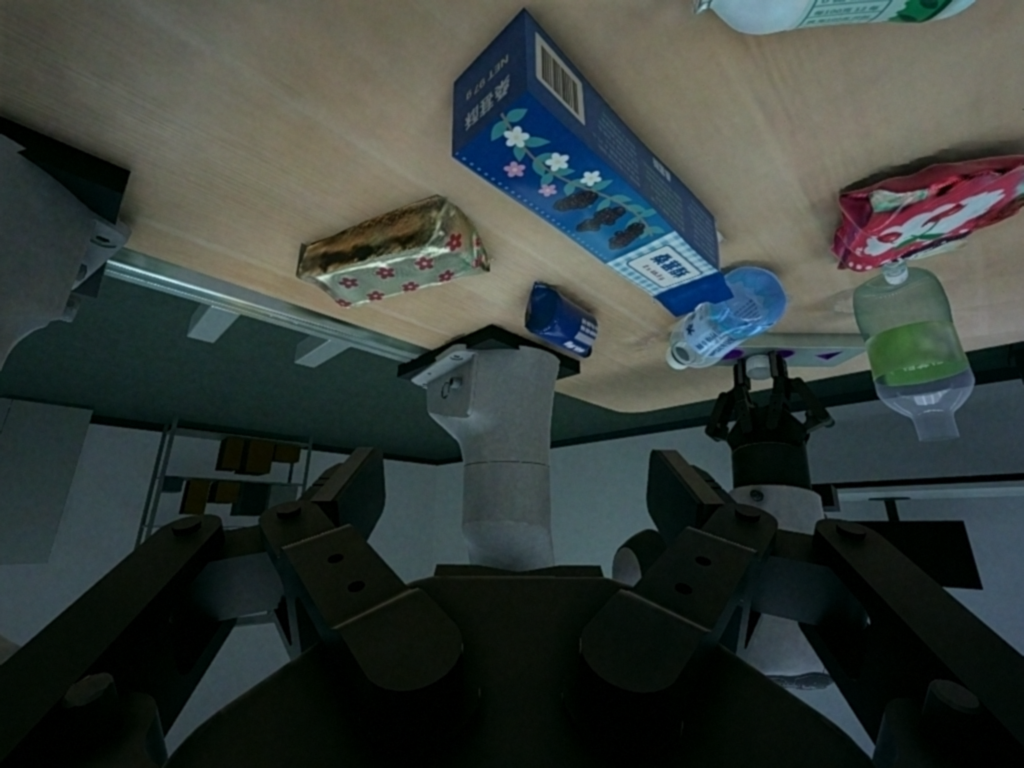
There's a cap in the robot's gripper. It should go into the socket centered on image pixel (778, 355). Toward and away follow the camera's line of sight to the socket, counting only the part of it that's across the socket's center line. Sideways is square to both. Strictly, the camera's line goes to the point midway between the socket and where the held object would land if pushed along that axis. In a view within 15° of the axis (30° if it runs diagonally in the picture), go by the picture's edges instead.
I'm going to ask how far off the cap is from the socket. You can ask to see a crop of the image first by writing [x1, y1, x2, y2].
[710, 290, 830, 410]
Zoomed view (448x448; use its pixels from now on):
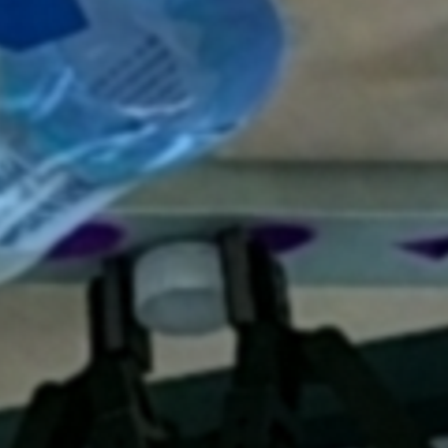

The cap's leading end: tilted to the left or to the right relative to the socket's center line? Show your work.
Leading end at [185, 269]
10 mm back along its center line: [186, 294]
If it were straight, that would be at [190, 297]
The difference has a component of 2.7 px to the left
At about 3.42 px/mm, that's 2.7 / 3.42 = 0.8 mm
Its tail end leans asin(0.8 / 10) = 5° that way, so its leading end points to the right
So: Right

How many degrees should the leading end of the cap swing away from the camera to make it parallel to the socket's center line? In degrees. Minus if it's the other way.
-18

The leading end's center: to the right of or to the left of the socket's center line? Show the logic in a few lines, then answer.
Leading end at [185, 269], socket at [255, 243]
Gap along the axis ≈ 8.8 mm
Pushed straight in, it lands at [181, 245]
Its miss has a component of 73.2 px to the left
Scale that way ≈ 3.42 px/mm
Offset = 73.2 / 3.42 = 21.4 mm
So: Left

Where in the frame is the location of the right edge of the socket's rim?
[310, 234]

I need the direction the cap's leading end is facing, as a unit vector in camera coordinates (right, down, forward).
[0.24, -0.83, 0.51]

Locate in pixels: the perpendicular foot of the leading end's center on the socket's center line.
[259, 267]
